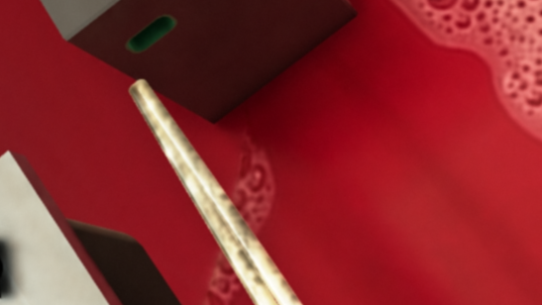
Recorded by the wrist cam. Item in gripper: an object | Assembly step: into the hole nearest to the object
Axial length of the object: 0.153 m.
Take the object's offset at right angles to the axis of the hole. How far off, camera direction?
3.1 mm too close to the camera.

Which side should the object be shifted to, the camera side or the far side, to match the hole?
The far side, 3.1 mm.

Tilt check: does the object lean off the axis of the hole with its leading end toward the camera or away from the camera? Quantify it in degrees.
away, 7°

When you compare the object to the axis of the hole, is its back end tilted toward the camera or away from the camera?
toward

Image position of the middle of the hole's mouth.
(151, 34)

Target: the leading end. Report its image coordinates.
(135, 84)

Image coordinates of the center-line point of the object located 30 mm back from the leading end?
(228, 227)

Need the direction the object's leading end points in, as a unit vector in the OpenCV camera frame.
[-0.54, -0.72, 0.43]

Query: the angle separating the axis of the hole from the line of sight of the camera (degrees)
61°

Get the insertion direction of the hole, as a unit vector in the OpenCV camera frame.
[-0.54, -0.78, 0.32]

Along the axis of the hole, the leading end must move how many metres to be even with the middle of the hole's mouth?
0.0080 m

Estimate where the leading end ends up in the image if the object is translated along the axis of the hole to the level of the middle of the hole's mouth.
(112, 46)

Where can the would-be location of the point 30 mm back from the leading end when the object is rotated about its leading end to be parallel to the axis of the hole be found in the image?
(231, 237)
